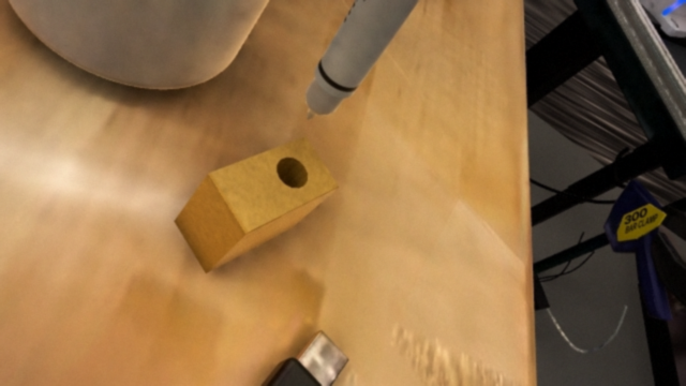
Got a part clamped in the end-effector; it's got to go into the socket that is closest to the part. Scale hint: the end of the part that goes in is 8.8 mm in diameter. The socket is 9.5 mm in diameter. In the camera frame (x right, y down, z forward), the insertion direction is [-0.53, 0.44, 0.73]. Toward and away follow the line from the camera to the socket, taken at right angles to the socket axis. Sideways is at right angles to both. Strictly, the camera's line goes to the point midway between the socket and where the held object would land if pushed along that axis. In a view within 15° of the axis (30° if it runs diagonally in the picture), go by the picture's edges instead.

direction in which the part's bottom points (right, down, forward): [-0.46, 0.50, 0.74]
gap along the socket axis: 14 mm
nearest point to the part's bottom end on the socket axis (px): [317, 146]
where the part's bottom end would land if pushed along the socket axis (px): [284, 146]
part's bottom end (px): [308, 118]
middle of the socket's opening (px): [292, 172]
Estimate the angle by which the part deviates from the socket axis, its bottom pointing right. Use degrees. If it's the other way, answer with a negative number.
5
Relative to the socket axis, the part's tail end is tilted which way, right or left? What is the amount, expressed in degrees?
left, 5°
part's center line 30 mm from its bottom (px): [366, 32]
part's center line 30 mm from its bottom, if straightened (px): [376, 40]
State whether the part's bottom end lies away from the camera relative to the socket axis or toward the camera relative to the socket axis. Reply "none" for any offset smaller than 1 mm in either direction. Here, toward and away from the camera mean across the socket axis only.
away
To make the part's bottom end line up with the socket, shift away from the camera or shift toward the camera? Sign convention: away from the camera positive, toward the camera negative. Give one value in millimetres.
-5
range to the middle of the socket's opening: 13.7 cm
